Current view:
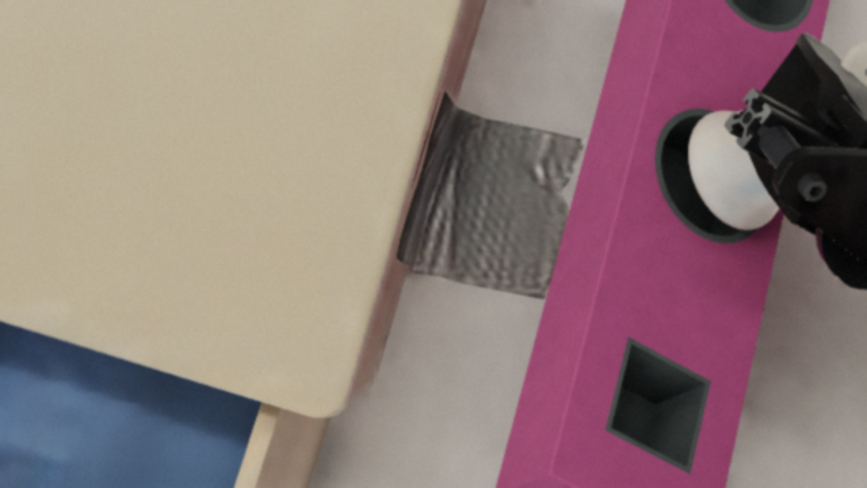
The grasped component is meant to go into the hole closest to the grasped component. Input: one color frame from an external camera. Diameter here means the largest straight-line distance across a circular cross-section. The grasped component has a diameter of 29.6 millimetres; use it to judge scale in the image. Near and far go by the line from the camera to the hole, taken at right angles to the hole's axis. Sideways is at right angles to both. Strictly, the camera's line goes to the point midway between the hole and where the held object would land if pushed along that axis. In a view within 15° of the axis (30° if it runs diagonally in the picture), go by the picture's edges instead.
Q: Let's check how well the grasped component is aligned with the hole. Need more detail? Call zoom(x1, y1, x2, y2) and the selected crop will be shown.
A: zoom(607, 60, 867, 320)
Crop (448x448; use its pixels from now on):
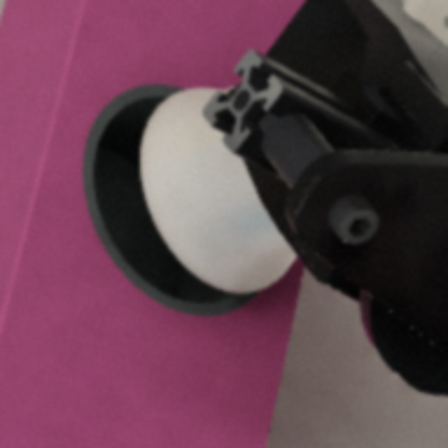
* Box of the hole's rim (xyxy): [93, 96, 269, 303]
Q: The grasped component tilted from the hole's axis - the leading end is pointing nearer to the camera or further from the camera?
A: Nearer
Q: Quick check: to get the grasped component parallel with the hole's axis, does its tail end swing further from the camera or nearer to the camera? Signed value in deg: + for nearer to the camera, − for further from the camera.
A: 7
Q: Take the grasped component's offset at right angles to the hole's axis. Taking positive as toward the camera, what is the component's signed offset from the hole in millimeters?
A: -3 mm
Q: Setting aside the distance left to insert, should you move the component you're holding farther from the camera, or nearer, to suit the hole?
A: Nearer
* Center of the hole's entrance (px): (182,199)
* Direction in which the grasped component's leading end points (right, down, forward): [-0.61, 0.29, 0.74]
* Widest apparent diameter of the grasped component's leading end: 213 px
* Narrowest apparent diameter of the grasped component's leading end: 137 px
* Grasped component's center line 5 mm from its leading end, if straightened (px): (237,181)
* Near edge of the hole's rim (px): (110,237)
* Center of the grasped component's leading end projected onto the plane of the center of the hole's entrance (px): (202,199)
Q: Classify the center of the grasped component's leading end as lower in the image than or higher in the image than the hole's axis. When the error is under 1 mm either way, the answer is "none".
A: Lower
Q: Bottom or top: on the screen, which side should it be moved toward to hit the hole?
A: top
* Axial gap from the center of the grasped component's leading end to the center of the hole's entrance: 3 mm
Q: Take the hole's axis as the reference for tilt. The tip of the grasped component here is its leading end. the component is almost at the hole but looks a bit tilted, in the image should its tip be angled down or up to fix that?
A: its tip should be angled down.
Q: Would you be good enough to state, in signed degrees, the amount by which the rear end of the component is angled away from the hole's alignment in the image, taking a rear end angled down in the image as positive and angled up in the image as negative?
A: +3°
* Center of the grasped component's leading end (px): (214,192)
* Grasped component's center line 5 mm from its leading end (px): (240,181)
